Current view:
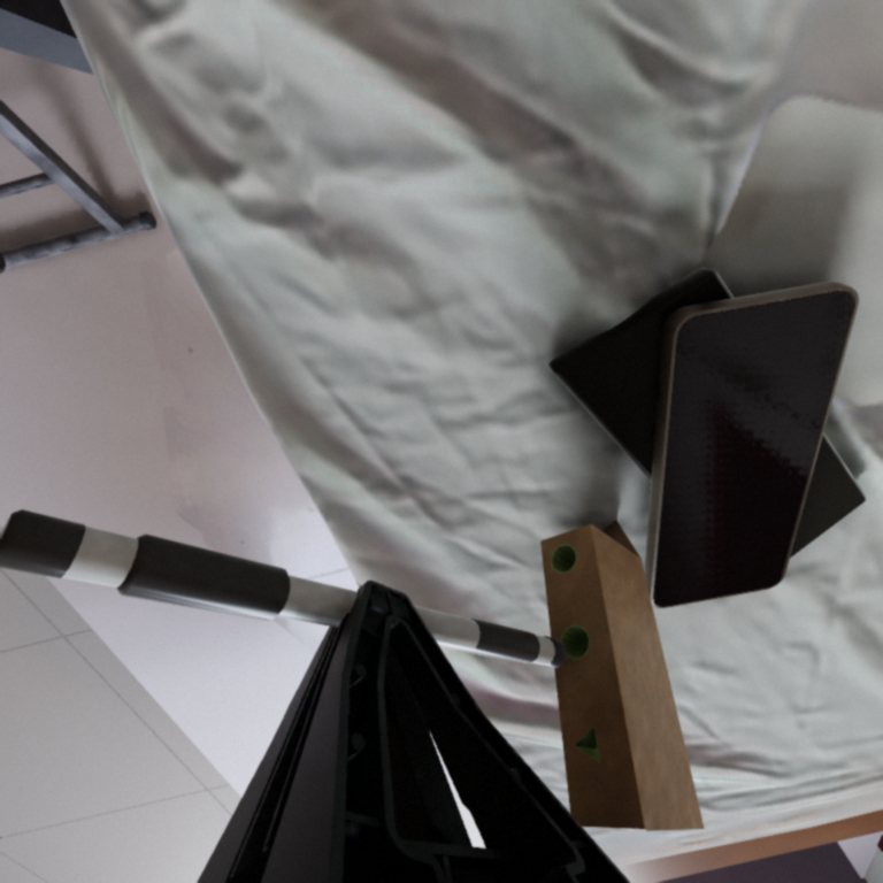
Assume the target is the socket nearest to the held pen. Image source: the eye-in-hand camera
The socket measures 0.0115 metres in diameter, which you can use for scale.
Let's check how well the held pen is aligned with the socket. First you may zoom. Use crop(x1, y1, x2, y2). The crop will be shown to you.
crop(460, 610, 610, 760)
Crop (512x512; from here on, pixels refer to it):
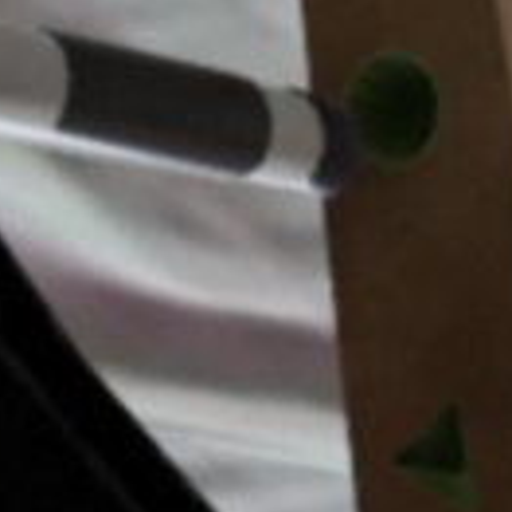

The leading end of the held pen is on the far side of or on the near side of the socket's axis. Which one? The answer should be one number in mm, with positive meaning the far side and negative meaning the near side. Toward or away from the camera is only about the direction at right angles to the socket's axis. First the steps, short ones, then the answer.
Leading end at (325, 146), socket at (391, 107)
Gap along the axis ≈ 11.4 mm
Pushed straight in, it lands at (381, 167)
Its miss has a component of 5.5 px to the near side
Scale that way ≈ 8.27 px/mm
Offset = 5.5 / 8.27 = 0.7 mm
=> -0.7

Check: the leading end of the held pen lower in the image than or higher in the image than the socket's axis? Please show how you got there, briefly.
Leading end at (325, 146), socket at (391, 107)
Gap along the axis ≈ 11.4 mm
Pushed straight in, it lands at (381, 167)
Its miss has a component of 59.5 px toward the bottom of the picture
Scale that way ≈ 9.56 px/mm
Offset = 59.5 / 9.56 = 6.2 mm
=> lower

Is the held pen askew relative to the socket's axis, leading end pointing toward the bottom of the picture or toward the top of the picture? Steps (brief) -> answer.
Leading end at (325, 146)
30 mm back along its center line: (148, 109)
If it were straight, that would be at (155, 85)
The difference has a component of 24.4 px toward the bottom of the picture
At about 11.13 px/mm, that's 24.4 / 11.13 = 2.2 mm
Its back end leans asin(2.2 / 30) = 4° that way, so its leading end points toward the top of the picture
=> up
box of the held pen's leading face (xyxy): [286, 97, 366, 197]
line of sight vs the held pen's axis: 33°
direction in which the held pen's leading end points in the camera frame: [0.70, 0.38, 0.61]
